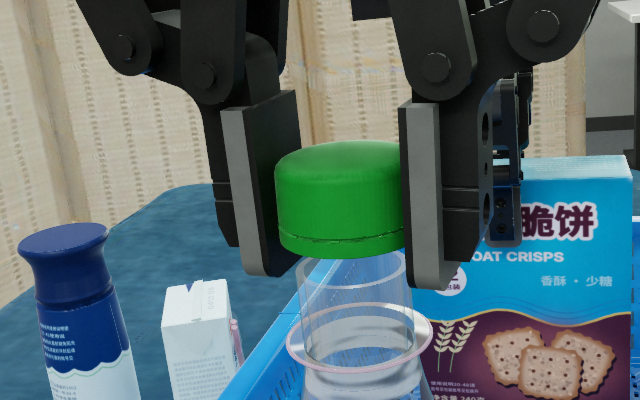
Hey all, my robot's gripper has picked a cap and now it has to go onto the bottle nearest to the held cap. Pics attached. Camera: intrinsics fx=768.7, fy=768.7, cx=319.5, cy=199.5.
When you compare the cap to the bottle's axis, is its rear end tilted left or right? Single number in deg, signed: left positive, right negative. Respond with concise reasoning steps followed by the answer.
Bottom at [351, 232]
10 mm back along its center line: [347, 187]
If it were straight, that would be at [347, 187]
The difference has a component of 0.8 px right
At about 4.8 px/mm, that's 0.8 / 4.8 = 0.2 mm
Its rear end leans asin(0.2 / 10) = 1° that way, so its bottom points left
Answer: -1
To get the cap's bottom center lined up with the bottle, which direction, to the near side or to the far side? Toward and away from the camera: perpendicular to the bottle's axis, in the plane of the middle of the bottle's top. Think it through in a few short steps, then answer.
Bottom at [351, 232], bottle at [351, 265]
Gap along the axis ≈ 8.5 mm
Pushed straight on, it lands at [355, 270]
Its miss has a component of 4.6 px to the near side
Scale that way ≈ 1.74 px/mm
Offset = 4.6 / 1.74 = 2.6 mm
Answer: far side
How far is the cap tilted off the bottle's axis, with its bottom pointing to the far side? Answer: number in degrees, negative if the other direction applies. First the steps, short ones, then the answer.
If it were straight, the cap would be seen about 71° from end-on
It's seen about 70° from end-on
Its rear end leans 71 - 70 = 1° to the near side, so its bottom points to the far side
Answer: +1
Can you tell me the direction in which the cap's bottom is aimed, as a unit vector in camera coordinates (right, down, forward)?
[0.09, 0.95, 0.29]
